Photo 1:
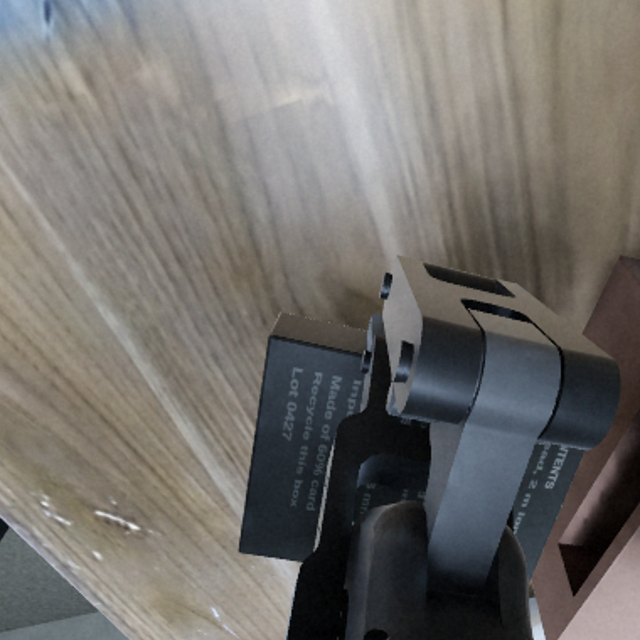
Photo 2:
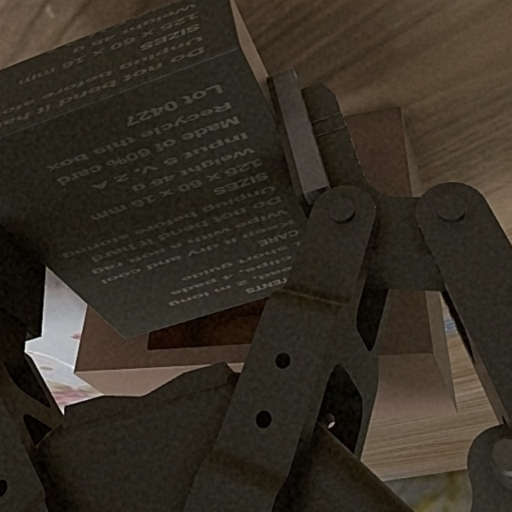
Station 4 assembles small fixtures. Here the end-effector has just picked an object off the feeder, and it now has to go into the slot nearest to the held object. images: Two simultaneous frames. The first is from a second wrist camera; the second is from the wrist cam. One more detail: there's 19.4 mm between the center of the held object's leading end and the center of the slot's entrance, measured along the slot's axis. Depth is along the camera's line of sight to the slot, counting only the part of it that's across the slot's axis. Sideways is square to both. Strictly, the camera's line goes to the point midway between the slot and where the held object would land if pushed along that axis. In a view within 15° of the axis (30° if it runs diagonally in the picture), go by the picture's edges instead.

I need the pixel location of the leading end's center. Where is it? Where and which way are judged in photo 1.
(551, 489)
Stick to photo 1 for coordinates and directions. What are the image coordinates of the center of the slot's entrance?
(609, 500)
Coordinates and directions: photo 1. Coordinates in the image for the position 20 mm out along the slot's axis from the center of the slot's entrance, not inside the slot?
(551, 491)
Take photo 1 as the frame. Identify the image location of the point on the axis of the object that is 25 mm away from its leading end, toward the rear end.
(476, 476)
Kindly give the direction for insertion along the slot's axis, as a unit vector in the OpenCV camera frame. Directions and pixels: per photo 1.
[0.97, 0.16, 0.18]
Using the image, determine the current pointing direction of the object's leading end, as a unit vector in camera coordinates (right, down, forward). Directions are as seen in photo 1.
[0.97, 0.18, 0.16]
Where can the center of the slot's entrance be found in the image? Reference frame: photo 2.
(252, 305)
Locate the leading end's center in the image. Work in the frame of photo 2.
(228, 273)
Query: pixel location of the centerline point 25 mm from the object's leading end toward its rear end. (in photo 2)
(197, 231)
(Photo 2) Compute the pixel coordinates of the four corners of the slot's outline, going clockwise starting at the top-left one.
(156, 280), (361, 259), (367, 336), (146, 350)
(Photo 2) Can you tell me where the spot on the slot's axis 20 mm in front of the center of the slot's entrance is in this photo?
(230, 278)
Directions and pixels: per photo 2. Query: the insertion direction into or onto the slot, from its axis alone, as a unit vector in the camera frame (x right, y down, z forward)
[0.38, 0.63, 0.68]
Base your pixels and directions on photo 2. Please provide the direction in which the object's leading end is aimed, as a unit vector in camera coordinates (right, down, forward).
[0.37, 0.65, 0.66]
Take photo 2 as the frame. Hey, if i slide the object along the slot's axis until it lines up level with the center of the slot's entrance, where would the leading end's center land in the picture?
(249, 300)
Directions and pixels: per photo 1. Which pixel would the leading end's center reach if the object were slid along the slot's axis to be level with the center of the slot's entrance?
(606, 498)
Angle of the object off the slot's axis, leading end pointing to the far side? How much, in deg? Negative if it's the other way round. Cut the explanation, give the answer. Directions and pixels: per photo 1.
-1
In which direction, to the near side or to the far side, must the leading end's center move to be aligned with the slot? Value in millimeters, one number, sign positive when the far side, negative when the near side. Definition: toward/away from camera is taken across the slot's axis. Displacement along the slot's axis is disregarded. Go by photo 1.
-2.0
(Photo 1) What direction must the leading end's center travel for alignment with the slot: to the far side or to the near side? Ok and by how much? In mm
2.0 mm to the near side
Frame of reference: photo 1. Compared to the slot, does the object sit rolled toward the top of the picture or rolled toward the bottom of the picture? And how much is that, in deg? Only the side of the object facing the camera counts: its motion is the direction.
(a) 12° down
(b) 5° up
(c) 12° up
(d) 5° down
c
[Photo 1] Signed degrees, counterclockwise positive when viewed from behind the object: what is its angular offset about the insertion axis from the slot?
+12
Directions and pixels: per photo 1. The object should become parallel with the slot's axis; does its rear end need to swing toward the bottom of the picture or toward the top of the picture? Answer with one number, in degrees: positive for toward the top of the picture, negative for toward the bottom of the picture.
-1
